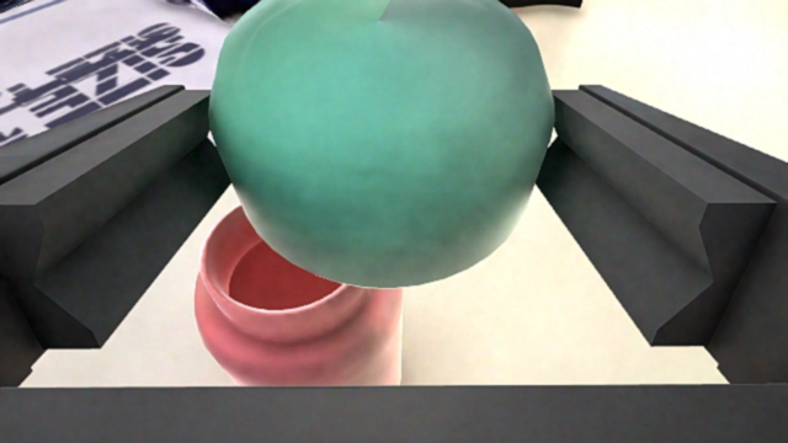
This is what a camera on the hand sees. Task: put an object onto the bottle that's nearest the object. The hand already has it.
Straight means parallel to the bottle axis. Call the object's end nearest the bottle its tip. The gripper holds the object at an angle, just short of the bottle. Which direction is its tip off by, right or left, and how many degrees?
Right, 2 degrees
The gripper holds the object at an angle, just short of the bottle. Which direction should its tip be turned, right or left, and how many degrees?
Left, 2 degrees
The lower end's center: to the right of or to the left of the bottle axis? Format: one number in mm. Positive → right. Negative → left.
32
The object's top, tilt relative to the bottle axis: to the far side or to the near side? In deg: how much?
Near side, 7 degrees
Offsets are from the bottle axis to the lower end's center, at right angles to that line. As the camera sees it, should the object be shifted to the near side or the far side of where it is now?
the far side
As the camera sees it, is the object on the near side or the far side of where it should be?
the near side
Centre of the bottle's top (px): (286, 245)
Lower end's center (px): (383, 166)
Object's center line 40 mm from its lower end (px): (379, 25)
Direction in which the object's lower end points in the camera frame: [0.00, 0.54, 0.84]
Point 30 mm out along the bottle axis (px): (265, 181)
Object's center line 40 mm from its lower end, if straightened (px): (379, 11)
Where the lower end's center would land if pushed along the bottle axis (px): (386, 253)
